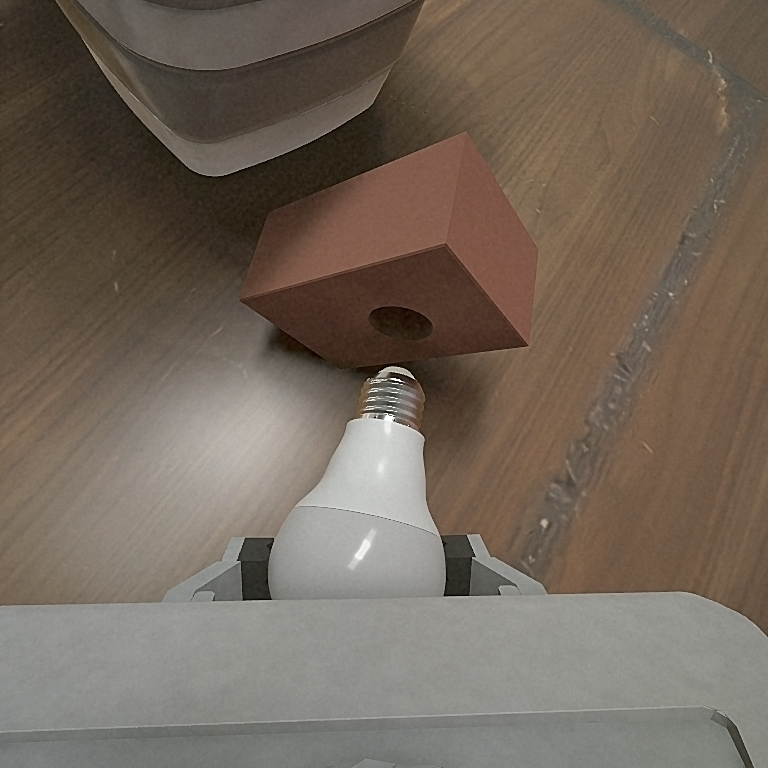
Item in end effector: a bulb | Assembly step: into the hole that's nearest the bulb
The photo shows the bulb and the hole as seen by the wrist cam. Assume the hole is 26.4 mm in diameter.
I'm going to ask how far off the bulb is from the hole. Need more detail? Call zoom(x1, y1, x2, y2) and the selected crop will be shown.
zoom(170, 270, 550, 650)
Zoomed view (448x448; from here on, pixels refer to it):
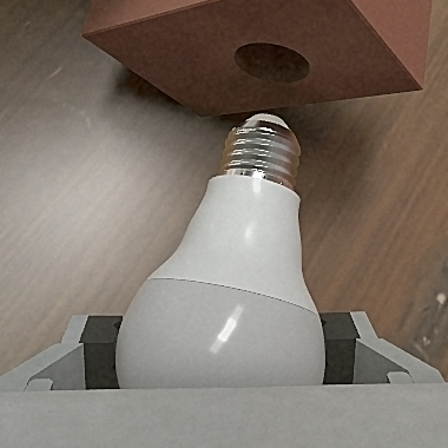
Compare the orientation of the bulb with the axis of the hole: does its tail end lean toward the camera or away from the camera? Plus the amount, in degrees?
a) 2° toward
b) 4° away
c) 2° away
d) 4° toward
a
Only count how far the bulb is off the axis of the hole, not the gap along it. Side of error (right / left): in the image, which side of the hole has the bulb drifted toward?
Right
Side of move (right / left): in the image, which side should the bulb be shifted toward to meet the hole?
Left
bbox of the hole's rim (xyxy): [233, 42, 310, 82]
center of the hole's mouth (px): (271,63)
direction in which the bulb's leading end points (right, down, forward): [0.19, -0.90, 0.40]
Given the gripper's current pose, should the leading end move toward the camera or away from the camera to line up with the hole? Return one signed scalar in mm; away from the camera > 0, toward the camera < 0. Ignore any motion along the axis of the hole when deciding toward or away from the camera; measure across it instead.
-5
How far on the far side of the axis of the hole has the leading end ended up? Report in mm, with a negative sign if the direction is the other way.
+5
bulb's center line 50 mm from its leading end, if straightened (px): (239,262)
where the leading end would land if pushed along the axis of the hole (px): (278,72)
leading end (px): (269,116)
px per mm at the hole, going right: 2.9
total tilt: 2°
